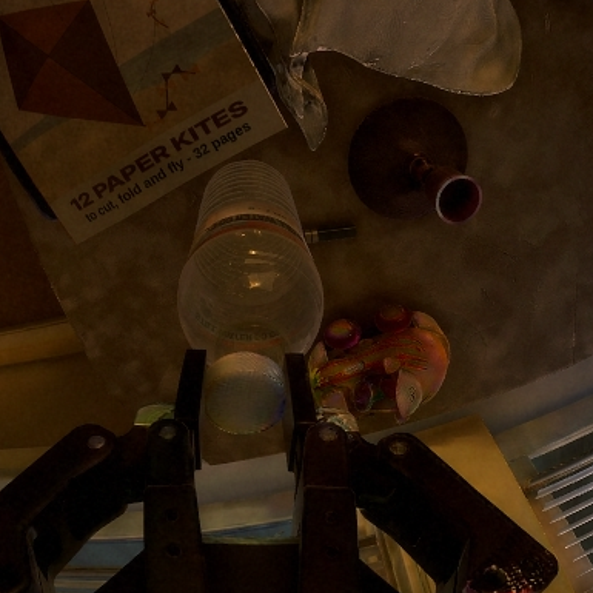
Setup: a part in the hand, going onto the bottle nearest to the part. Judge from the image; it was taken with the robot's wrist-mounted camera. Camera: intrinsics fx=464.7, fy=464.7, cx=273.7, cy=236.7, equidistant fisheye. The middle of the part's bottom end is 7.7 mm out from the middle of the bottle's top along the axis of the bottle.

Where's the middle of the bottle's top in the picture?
(253, 371)
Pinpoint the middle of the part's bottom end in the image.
(244, 386)
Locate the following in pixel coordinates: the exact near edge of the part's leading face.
(243, 351)
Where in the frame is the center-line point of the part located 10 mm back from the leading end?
(244, 404)
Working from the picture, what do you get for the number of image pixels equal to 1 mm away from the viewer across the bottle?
2.1
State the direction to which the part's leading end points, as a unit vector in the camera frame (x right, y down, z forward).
[-0.07, -0.34, 0.94]
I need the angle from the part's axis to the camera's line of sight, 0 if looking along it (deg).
38 degrees
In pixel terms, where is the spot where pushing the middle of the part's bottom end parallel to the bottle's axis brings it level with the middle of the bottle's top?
(244, 371)
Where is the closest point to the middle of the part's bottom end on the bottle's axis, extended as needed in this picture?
(253, 385)
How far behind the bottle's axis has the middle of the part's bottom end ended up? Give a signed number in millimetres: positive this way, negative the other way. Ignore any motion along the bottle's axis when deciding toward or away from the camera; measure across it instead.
0.1
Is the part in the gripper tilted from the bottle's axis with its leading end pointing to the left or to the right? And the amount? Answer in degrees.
0 degrees
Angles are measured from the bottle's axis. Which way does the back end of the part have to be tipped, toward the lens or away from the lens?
Away from the lens
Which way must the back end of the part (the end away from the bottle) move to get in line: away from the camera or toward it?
Away from the camera
